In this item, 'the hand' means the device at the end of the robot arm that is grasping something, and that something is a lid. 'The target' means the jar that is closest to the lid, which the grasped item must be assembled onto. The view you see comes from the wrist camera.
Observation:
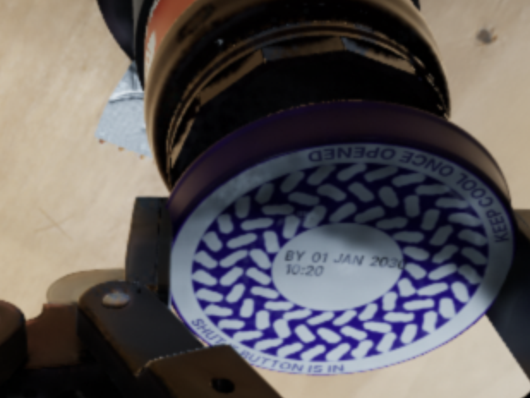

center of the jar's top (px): (314, 181)
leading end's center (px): (331, 237)
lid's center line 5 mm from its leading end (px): (334, 256)
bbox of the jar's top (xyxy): [174, 51, 454, 288]
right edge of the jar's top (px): (456, 140)
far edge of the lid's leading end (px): (362, 338)
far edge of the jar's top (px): (343, 284)
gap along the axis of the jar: 18.3 mm
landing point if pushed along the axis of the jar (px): (316, 184)
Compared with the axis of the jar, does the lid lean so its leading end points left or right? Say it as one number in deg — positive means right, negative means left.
+5
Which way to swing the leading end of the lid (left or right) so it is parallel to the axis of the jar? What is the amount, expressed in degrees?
5 deg left
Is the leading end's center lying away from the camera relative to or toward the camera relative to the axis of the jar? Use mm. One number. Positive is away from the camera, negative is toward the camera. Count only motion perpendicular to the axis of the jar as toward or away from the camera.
+1.0
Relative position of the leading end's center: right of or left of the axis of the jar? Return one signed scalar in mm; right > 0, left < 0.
+0.3
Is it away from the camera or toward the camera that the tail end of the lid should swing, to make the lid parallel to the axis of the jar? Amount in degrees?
8 deg toward
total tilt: 9 deg
